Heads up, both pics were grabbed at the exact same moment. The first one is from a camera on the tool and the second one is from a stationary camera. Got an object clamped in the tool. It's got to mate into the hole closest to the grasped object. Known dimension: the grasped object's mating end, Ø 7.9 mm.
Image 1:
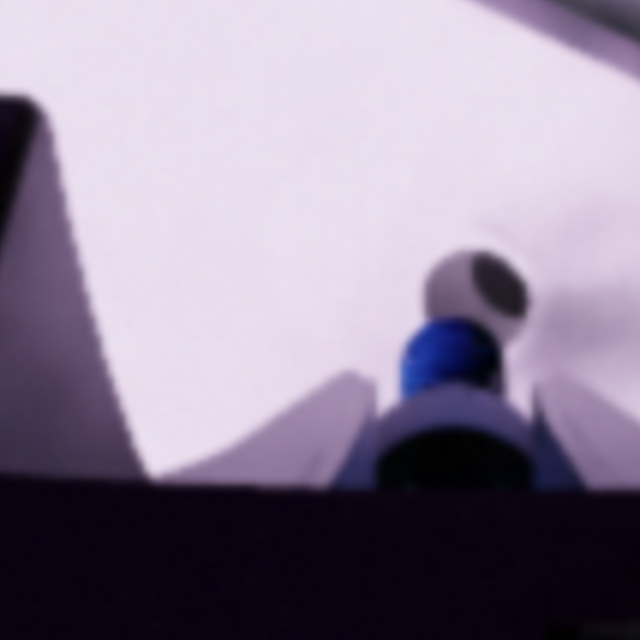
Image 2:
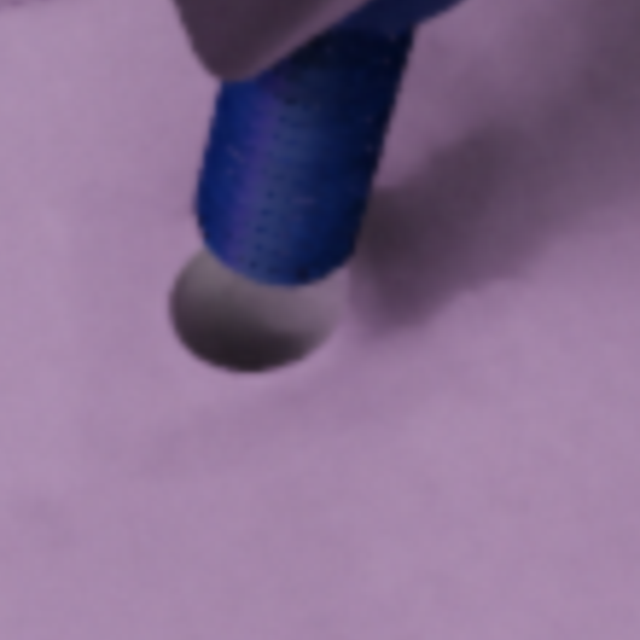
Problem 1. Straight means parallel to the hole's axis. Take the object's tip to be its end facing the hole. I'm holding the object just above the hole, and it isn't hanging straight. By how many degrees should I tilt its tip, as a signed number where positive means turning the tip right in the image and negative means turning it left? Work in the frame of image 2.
18°
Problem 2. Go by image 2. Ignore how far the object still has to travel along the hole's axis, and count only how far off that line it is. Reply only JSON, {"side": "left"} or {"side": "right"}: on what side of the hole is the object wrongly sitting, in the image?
{"side": "right"}
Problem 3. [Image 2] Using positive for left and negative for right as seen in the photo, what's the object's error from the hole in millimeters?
-1.7 mm
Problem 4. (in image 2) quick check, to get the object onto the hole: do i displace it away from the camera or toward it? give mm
away from the camera, 2.5 mm
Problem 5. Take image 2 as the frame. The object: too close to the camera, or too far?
Too close
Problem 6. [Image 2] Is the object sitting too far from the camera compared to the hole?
No
